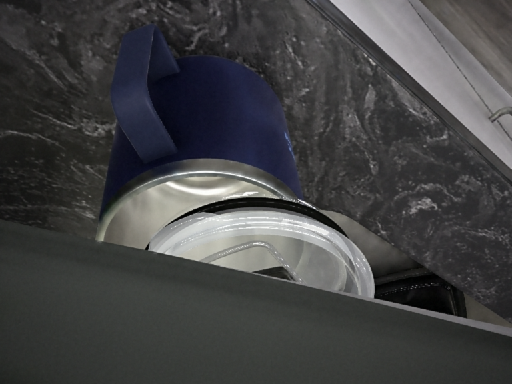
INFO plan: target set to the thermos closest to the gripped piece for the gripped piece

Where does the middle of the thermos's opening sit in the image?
[205, 255]
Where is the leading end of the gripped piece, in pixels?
[247, 266]
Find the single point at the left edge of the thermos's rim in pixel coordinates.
[102, 262]
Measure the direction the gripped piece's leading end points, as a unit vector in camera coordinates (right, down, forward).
[-0.08, -0.65, 0.76]
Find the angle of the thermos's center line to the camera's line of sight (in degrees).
46.9
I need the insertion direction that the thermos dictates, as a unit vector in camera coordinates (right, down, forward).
[-0.09, -0.65, 0.76]
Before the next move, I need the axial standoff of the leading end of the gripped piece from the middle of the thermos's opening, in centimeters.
1.50
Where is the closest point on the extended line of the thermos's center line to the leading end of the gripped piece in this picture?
[206, 283]
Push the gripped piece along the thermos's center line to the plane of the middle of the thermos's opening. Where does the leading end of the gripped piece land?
[244, 239]
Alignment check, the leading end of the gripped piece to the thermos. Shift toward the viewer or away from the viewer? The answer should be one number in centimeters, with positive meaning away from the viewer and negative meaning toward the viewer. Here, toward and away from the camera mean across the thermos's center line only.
0.81
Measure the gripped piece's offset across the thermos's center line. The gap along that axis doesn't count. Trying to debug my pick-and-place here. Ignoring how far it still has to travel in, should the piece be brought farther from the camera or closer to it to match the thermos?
Farther
